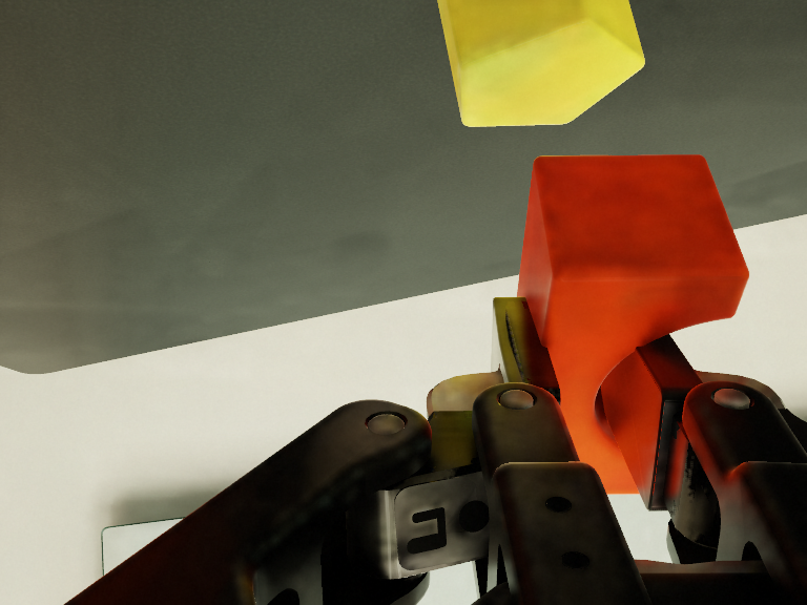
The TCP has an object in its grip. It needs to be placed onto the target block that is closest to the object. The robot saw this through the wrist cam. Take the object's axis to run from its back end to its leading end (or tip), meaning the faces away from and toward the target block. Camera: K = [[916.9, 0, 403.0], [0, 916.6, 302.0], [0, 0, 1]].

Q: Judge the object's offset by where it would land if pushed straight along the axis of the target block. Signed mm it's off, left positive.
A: -0.7 mm
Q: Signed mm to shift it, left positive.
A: 0.7 mm
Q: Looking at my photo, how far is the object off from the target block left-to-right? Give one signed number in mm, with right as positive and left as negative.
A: +0.7 mm
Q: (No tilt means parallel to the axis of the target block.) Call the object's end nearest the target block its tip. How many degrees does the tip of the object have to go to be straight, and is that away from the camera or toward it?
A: 27°, toward the camera
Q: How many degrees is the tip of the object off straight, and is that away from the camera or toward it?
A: 27°, away from the camera
